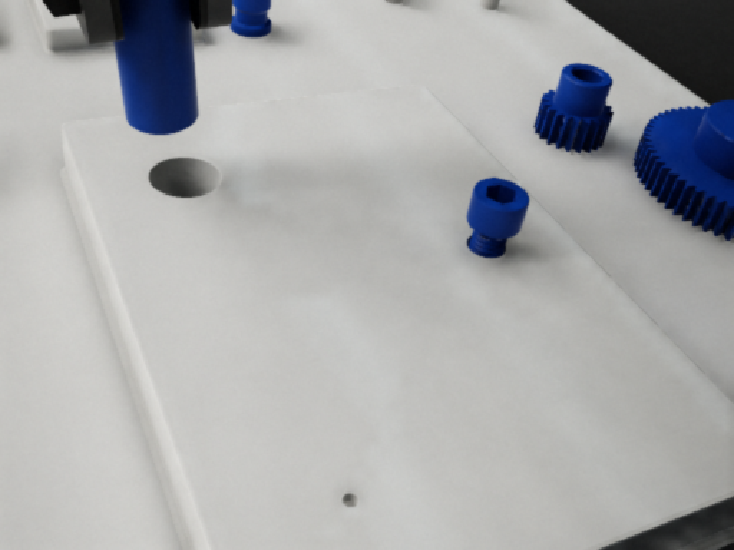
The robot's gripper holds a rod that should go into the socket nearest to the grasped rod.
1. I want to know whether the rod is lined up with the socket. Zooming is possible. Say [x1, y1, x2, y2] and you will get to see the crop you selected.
[20, 0, 320, 300]
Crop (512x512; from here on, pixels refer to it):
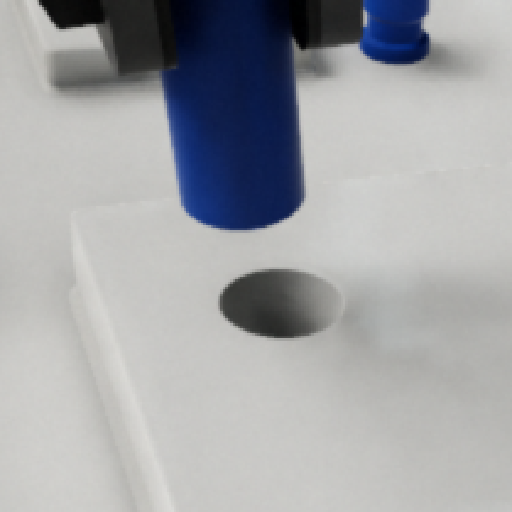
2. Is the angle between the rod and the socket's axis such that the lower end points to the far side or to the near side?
far side
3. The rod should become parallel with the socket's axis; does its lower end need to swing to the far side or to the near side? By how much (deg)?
5 deg to the near side
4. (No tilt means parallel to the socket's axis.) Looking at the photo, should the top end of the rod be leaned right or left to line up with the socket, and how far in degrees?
Right, 4°
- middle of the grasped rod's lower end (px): (243,196)
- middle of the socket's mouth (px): (282,302)
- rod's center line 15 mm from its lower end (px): (231,95)
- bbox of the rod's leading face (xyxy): [181, 162, 305, 233]
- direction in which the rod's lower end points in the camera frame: [-0.07, 0.70, 0.71]
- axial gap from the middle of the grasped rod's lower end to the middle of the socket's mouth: 16.4 mm
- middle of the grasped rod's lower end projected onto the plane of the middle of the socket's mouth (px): (246,300)
